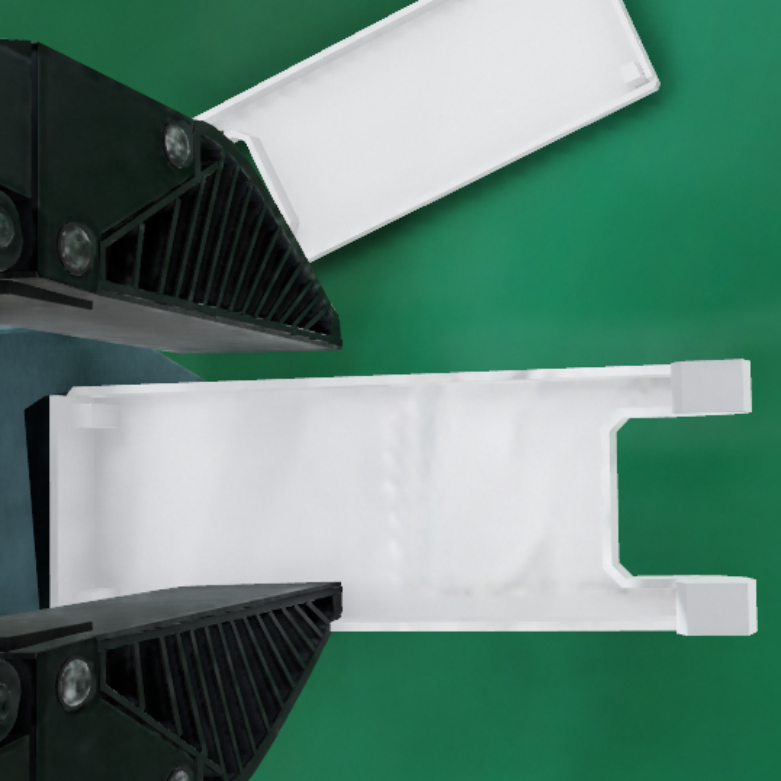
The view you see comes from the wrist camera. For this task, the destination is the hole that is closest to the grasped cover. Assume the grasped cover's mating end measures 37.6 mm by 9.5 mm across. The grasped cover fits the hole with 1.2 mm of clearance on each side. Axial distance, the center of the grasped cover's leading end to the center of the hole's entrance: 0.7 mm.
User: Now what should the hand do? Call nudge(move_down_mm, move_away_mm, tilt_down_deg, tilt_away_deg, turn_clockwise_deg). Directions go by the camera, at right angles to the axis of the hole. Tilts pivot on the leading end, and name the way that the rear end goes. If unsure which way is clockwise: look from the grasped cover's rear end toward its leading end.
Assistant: nudge(2.5, -1.6, 1, 3, -8)
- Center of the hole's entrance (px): (59, 525)
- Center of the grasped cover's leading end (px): (70, 509)
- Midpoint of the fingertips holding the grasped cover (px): (271, 504)
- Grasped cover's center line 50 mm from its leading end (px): (375, 502)
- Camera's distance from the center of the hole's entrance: 21.8 cm
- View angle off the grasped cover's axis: 53°
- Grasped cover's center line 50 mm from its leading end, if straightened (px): (383, 509)
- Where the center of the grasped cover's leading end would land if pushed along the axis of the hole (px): (66, 509)
